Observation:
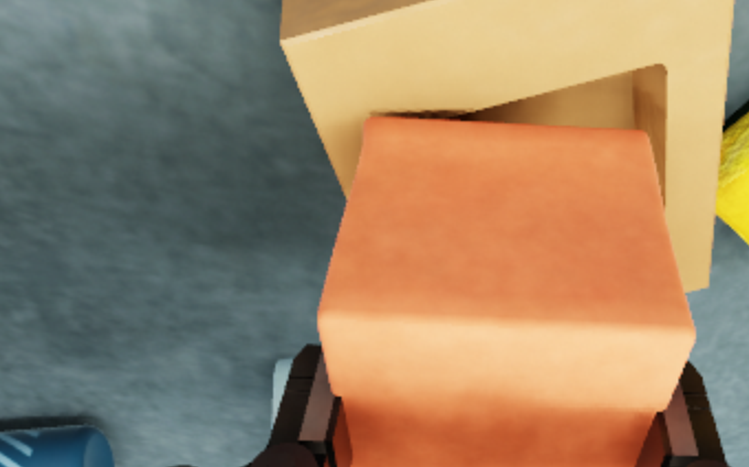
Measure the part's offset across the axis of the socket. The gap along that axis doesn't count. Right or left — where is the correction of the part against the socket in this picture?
Right

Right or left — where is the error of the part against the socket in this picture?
Left

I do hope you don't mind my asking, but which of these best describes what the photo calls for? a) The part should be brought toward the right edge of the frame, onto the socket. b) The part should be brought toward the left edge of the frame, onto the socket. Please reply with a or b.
a

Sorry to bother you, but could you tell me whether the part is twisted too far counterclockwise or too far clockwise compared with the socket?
Clockwise

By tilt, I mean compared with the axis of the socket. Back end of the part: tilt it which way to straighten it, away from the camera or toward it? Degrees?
Away from the camera, 3°

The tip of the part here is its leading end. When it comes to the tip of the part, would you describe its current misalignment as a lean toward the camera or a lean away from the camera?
Away

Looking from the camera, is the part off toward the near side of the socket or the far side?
Near side

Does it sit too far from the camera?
No.

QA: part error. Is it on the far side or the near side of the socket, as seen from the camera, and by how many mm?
Near side, 3.9 mm

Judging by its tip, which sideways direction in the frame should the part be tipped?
Left

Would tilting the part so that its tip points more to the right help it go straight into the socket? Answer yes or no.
no

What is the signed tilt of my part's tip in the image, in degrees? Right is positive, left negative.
9°
